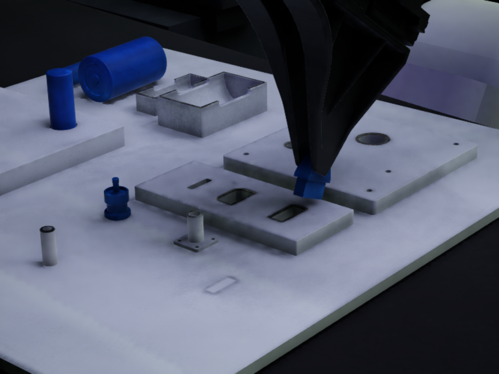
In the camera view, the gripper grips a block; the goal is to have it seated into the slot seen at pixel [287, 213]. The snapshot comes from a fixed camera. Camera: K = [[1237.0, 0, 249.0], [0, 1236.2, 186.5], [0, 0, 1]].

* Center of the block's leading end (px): (307,197)
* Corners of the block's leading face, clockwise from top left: (292,194), (312,196), (321,199), (302,197)
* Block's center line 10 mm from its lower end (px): (311,179)
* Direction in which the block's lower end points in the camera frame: [-0.24, 0.97, 0.09]
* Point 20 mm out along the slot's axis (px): (287,178)
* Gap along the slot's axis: 5.1 mm
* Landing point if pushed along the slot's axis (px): (307,205)
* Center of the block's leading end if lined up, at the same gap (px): (287,204)
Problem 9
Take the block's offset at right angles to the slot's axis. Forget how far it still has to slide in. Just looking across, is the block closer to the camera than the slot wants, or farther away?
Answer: farther away
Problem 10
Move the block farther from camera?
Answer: No
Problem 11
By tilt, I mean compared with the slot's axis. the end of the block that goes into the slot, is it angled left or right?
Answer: left
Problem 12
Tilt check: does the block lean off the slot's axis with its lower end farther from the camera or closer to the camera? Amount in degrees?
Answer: Closer, 19°
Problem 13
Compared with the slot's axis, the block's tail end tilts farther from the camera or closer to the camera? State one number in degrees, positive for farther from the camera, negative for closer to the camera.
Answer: 19
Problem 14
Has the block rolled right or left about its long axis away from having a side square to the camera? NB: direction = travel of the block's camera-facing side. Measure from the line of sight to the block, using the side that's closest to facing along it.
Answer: Left
